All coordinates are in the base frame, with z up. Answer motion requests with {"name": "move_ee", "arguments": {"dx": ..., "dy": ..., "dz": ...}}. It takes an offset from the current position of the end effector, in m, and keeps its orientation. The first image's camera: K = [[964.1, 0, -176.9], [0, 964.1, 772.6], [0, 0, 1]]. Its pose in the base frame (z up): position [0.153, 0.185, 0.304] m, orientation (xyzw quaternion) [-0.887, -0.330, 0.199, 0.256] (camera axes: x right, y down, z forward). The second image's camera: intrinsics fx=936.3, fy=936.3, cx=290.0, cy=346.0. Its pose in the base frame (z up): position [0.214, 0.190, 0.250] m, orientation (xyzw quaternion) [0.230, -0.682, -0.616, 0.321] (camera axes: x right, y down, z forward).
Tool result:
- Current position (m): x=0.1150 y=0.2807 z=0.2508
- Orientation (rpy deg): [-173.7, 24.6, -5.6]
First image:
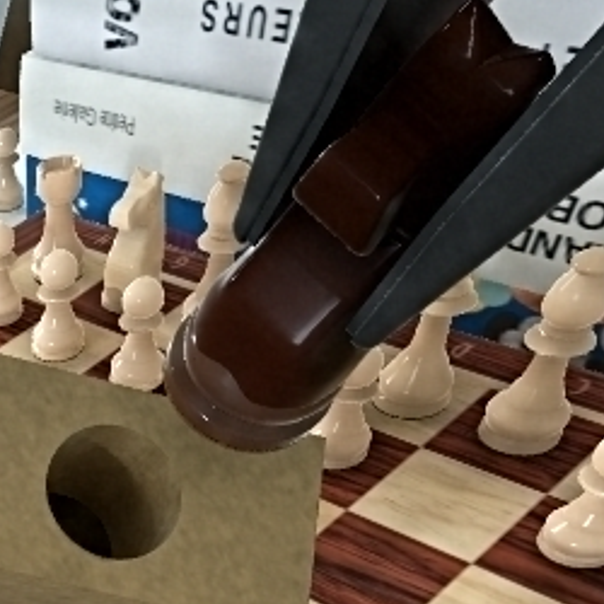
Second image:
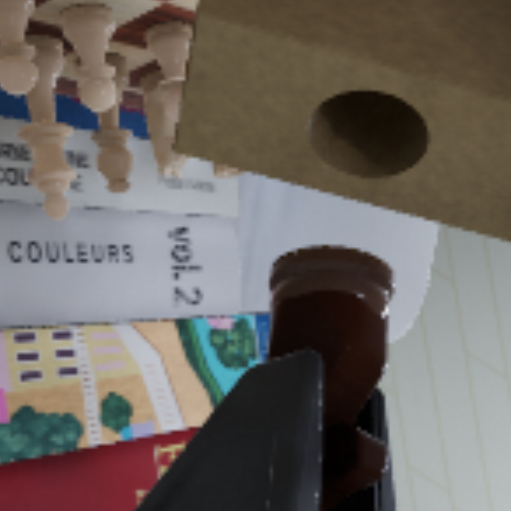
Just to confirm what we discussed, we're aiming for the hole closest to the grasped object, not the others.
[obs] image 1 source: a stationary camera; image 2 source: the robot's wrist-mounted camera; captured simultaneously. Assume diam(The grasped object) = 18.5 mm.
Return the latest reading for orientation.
[-173.7, 24.6, -5.6]

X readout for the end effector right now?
0.1150

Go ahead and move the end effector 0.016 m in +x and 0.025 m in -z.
{"name": "move_ee", "arguments": {"dx": 0.0160, "dy": 0.0000, "dz": -0.0250}}
